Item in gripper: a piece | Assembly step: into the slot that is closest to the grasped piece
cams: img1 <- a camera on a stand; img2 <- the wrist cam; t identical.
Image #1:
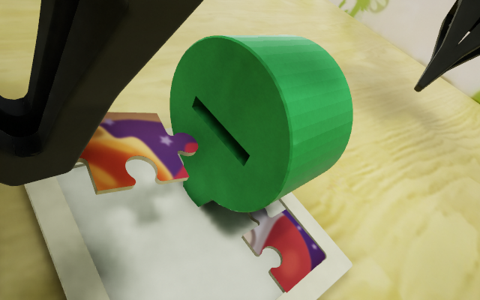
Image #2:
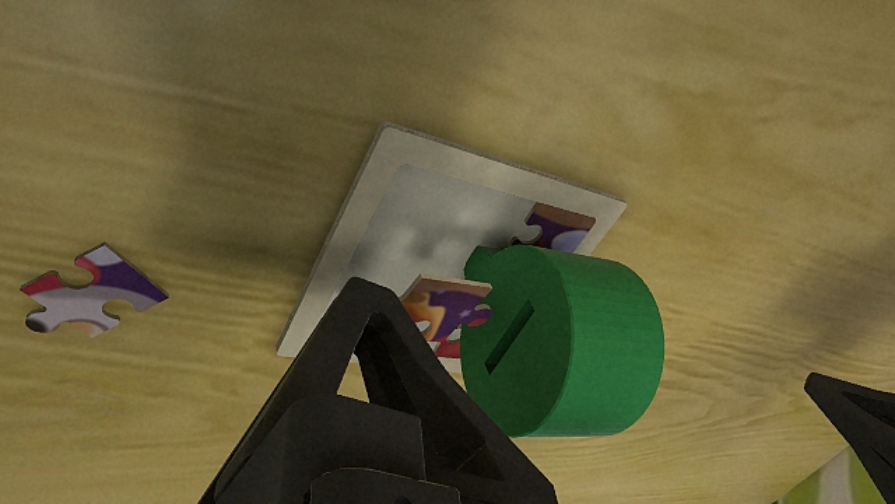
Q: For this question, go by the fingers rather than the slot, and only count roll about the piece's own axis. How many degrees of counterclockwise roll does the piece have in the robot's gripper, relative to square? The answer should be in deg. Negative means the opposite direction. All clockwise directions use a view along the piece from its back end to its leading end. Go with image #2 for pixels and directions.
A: 0

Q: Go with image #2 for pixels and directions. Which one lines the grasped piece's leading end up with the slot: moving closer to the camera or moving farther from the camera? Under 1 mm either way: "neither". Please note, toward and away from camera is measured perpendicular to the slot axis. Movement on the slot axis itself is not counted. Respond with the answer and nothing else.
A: Closer

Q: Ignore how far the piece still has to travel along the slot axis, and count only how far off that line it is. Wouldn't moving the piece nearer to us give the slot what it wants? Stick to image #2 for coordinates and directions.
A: Yes

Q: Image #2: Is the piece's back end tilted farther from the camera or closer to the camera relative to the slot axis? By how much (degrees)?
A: Closer, 11 deg

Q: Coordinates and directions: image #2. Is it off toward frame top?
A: Yes

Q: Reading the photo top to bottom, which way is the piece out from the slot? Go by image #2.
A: Toward the top

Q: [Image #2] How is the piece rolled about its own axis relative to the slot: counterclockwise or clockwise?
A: Clockwise

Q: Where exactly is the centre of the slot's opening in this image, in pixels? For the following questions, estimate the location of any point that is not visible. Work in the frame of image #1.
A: [218, 129]

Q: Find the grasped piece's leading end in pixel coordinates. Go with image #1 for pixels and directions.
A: [195, 143]

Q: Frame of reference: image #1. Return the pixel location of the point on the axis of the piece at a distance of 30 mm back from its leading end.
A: [116, 148]

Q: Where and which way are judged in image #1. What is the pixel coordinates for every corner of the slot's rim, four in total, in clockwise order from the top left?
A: [195, 95], [250, 155], [243, 166], [191, 107]

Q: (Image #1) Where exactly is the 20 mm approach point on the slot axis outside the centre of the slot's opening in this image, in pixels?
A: [173, 142]

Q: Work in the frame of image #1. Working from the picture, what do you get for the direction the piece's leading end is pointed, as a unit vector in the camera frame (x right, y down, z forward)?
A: [0.72, -0.06, 0.69]

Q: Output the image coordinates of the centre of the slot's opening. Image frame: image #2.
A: [508, 338]

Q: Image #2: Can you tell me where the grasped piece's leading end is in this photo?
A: [488, 316]

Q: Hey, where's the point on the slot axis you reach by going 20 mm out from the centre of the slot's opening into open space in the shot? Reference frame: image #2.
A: [458, 334]

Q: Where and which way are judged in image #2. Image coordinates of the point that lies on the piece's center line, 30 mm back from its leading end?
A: [420, 309]

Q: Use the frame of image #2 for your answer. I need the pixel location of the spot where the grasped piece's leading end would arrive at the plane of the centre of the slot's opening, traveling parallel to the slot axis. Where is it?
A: [503, 318]

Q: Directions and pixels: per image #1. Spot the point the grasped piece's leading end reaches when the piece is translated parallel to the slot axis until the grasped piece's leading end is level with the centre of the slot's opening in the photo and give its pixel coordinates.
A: [209, 139]

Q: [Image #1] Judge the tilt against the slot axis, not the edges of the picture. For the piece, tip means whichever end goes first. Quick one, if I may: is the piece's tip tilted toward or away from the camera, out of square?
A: Away
